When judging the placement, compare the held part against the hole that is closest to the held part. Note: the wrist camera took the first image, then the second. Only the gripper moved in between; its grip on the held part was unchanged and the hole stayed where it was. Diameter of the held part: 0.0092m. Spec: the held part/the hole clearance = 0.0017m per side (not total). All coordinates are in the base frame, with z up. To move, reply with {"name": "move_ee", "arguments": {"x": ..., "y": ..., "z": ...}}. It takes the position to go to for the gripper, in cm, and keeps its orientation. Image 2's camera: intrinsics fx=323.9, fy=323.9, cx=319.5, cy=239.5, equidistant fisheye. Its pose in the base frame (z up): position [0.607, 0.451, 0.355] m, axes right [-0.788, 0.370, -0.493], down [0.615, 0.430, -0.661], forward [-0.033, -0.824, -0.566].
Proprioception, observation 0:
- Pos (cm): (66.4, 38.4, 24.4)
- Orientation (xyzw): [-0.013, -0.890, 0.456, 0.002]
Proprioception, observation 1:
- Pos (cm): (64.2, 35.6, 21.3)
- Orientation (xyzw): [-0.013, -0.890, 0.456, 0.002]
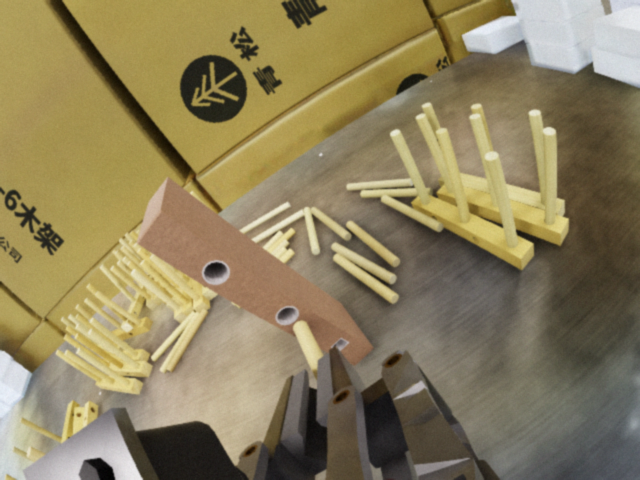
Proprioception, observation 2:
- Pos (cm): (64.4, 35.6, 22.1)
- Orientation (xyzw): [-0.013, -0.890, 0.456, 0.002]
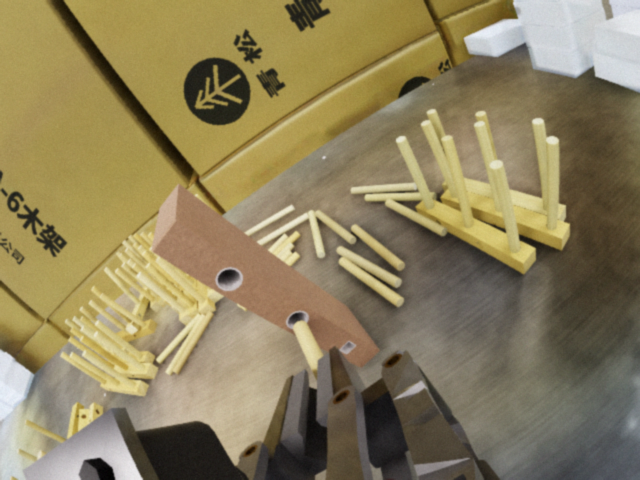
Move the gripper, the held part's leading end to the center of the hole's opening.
{"name": "move_ee", "arguments": {"x": 64.3, "y": 35.3, "z": 22.3}}

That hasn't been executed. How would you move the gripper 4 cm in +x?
{"name": "move_ee", "arguments": {"x": 68.4, "y": 35.6, "z": 22.1}}
